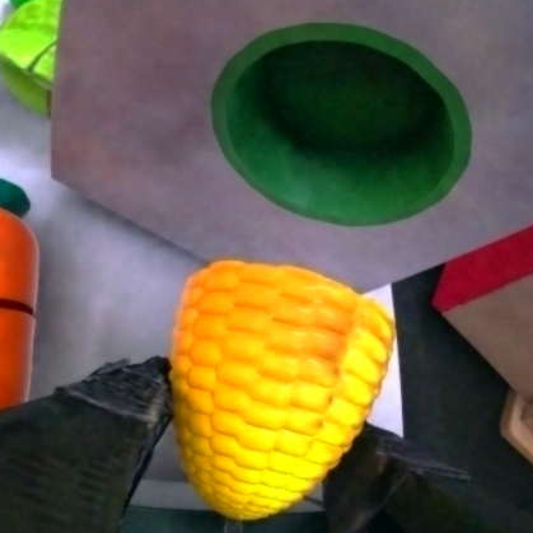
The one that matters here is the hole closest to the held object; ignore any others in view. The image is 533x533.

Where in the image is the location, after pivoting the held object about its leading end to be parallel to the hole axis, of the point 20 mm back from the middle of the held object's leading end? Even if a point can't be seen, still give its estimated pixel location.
(259,419)

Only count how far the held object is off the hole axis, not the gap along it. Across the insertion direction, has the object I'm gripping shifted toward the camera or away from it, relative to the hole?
It has shifted away from the camera.

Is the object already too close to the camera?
No

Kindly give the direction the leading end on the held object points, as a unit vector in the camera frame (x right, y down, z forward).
[0.25, -0.85, 0.46]

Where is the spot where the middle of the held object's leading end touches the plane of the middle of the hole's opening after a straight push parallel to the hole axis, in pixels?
(316,215)

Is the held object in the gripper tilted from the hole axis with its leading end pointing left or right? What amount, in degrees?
1° left

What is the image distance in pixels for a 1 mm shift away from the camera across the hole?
4.2

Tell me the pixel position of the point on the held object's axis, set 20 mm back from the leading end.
(261,419)

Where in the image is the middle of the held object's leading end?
(288,318)

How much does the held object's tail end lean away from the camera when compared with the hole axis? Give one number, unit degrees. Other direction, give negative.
-1

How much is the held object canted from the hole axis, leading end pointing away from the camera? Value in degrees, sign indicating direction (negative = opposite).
1

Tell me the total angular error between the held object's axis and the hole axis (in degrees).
1
